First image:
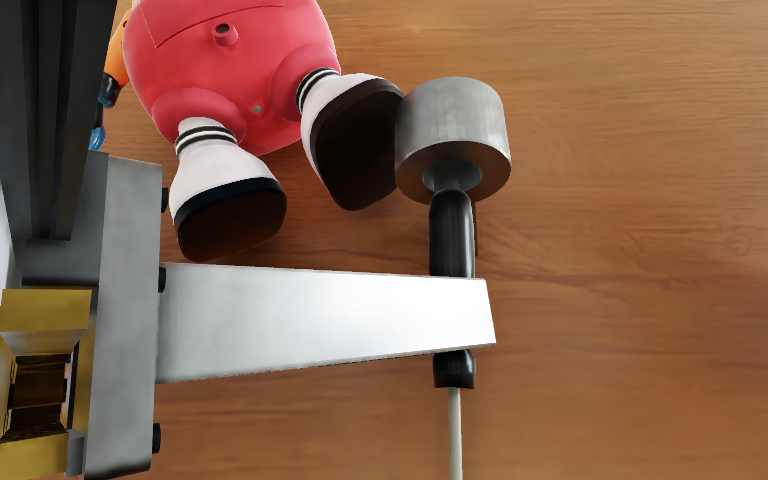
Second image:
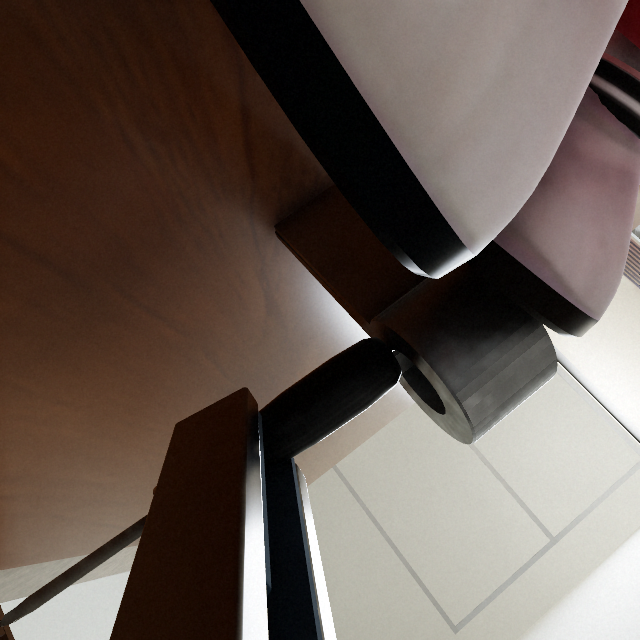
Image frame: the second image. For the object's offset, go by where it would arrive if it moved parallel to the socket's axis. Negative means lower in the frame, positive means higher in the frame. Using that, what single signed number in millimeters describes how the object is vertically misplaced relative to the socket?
+9.6 mm
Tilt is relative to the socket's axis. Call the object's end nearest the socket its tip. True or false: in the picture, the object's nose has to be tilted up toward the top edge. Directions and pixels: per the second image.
True
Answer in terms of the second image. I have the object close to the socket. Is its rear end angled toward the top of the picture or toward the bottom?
Top
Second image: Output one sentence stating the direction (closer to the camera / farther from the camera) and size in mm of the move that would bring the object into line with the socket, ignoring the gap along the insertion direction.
Move it 1.8 mm closer to the camera.
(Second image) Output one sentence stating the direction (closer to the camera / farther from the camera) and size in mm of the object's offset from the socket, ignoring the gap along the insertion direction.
The object is 1.8 mm farther from the camera.
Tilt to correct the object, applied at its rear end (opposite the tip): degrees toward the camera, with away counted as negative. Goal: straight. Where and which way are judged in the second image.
-1.5°
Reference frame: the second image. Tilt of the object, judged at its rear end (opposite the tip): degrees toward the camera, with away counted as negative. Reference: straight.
1.5°
